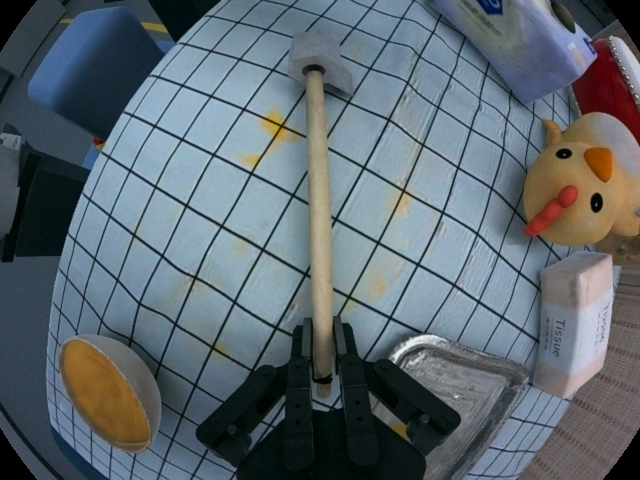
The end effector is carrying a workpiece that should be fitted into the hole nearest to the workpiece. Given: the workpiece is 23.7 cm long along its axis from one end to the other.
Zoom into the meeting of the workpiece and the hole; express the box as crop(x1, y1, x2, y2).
crop(270, 40, 370, 140)
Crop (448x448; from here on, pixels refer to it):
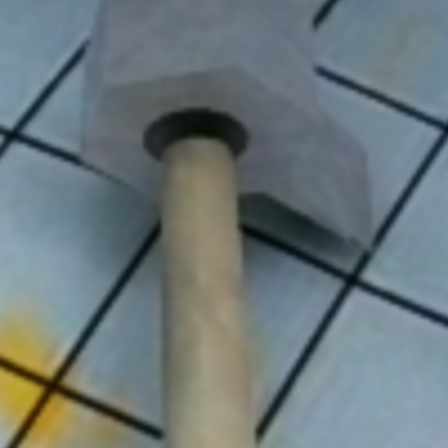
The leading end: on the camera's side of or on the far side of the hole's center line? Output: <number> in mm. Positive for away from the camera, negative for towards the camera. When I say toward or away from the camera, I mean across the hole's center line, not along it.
3.4
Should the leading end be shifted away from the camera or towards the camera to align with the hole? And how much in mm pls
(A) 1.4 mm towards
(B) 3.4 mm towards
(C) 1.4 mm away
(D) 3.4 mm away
B
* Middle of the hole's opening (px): (196, 140)
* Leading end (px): (197, 153)
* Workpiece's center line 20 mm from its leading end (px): (200, 246)
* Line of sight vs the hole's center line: 51°
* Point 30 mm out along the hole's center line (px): (196, 283)
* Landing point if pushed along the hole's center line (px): (197, 152)
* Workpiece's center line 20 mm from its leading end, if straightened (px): (197, 245)
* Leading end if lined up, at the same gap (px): (196, 141)
